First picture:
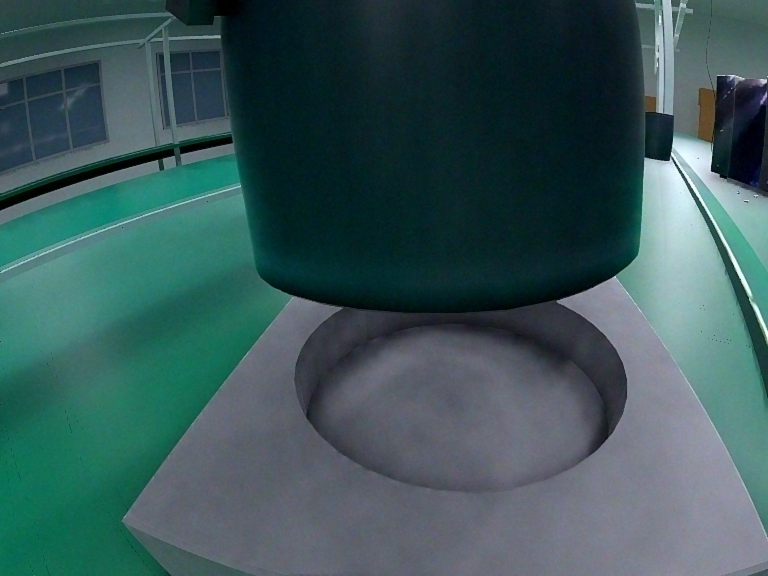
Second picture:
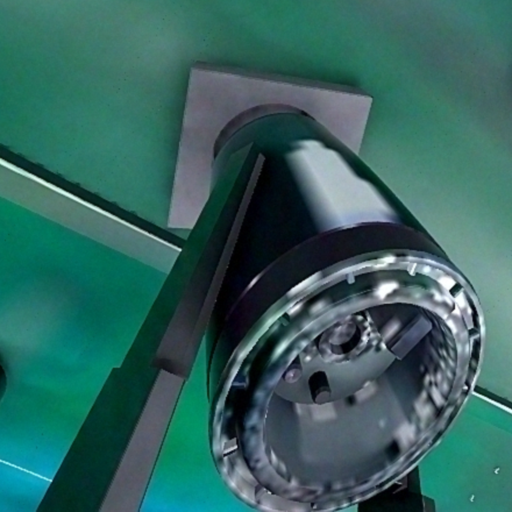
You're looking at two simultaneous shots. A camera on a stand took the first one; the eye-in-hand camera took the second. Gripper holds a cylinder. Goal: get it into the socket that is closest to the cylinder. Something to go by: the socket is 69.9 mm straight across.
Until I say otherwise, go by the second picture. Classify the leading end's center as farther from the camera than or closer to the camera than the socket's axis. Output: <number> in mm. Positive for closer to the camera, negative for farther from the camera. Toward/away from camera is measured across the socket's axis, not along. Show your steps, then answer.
The second picture: leading end at (280, 177), socket at (272, 160)
The first picture: leading end at (446, 238), socket at (463, 352)
Let g be the gap along the axis, d the offset away from the second picture's camera, and s the offset to the right in the second picture
s ≈ 2.6 mm
In the second picture it looks 9.0 mm out along the axis: 0.49 g + 0.87 d - 0.01 s = 9.0
In the first picture it looks 20.7 mm out along the axis: 0.82 g + 0.21 d + 0.53 s = 20.7
Solving: g = 24.4 mm, d = -3.4 mm
Answer: 3.4

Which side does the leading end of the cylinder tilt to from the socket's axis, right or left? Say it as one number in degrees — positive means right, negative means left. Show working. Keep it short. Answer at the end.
Leading end at (280, 177)
50 mm back along its center line: (309, 250)
If it were straight, that would be at (295, 257)
The difference has a component of 14.6 px right
At about 2.89 px/mm, that's 14.6 / 2.89 = 5.1 mm
Its back end leans asin(5.1 / 50) = 6° that way, so its leading end points left
Answer: -6

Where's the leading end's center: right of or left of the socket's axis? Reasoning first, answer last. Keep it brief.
Leading end at (280, 177), socket at (272, 160)
Gap along the axis ≈ 24.3 mm
Pushed straight in, it lands at (275, 154)
Its miss has a component of 4.5 px right
Scale that way ≈ 1.71 px/mm
Offset = 4.5 / 1.71 = 2.6 mm
Answer: Right

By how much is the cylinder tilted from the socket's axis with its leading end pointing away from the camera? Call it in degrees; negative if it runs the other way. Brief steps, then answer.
If it were straight, the cylinder would be seen about 33° from end-on
It's seen about 32° from end-on
Its back end leans 33 - 32 = 1° closer to the camera, so its leading end points farther from the camera
Answer: 1
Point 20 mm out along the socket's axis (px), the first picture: (467, 263)
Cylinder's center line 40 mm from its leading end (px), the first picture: (429, 23)
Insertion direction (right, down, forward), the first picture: [0.05, 0.90, 0.43]
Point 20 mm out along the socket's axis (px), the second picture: (275, 179)
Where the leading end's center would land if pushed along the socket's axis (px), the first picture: (444, 348)
